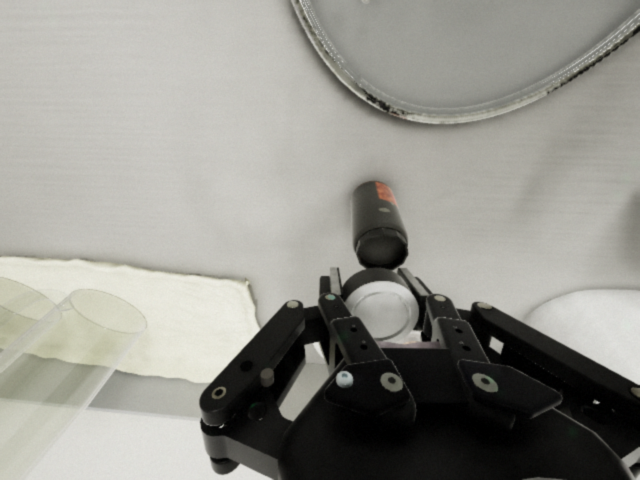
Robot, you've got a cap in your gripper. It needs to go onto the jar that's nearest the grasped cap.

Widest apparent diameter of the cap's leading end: 70 px
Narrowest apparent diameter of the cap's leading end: 58 px
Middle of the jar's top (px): [382, 254]
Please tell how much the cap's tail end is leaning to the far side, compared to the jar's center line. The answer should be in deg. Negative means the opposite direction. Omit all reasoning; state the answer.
-15
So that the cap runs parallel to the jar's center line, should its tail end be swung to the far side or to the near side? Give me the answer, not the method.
Far side
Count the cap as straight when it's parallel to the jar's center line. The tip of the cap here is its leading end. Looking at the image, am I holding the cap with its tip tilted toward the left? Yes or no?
Yes
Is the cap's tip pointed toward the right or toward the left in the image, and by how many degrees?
Toward the left, 9°
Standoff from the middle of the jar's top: 35.0 mm
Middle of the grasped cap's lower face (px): [373, 298]
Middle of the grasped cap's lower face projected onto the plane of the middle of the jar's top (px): [368, 259]
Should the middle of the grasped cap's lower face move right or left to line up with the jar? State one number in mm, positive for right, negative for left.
9.6
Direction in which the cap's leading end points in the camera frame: [0.00, -0.35, 0.94]
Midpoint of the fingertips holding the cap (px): [366, 280]
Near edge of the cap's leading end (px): [366, 268]
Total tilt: 18 degrees
